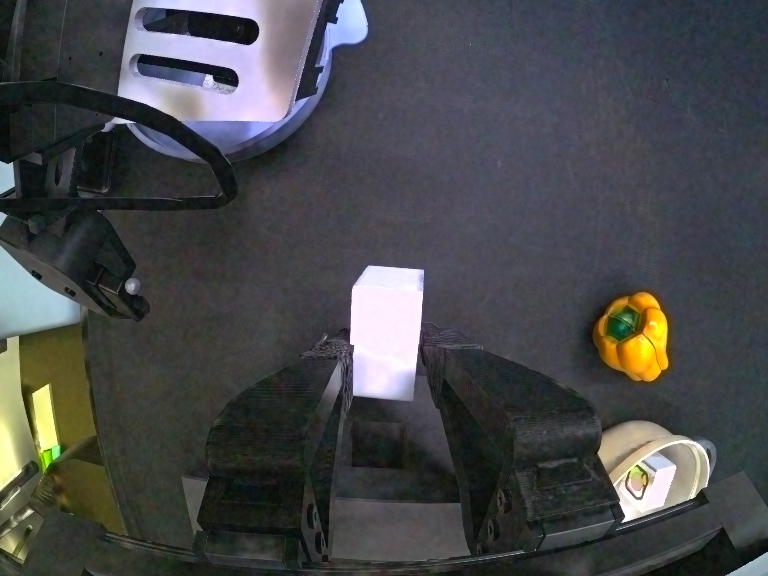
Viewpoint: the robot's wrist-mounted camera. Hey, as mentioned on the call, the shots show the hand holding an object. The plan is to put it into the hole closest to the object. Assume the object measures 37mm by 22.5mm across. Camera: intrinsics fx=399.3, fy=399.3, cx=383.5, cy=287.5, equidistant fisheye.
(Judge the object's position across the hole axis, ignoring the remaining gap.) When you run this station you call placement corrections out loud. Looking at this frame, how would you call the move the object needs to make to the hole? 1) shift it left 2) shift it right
1
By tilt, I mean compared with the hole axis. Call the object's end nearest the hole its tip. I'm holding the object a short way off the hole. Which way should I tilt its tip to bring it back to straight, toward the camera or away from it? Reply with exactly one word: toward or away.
toward
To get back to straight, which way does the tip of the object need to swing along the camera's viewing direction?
Toward the camera
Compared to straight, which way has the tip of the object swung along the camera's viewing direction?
Away from the camera
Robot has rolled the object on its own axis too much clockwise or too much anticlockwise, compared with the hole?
clockwise
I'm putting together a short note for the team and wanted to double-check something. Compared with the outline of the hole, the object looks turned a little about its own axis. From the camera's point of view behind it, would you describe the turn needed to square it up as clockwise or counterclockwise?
Counterclockwise
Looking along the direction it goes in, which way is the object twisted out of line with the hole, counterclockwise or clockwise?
It's twisted 5° clockwise out of line.
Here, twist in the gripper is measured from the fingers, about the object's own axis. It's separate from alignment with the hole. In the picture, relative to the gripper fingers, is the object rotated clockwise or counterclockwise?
It's rotated clockwise.
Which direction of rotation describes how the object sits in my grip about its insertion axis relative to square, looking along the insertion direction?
Clockwise
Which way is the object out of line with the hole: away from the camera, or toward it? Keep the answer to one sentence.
It is out of line away from the camera.
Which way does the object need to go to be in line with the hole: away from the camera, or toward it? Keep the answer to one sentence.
It needs to go toward the camera.
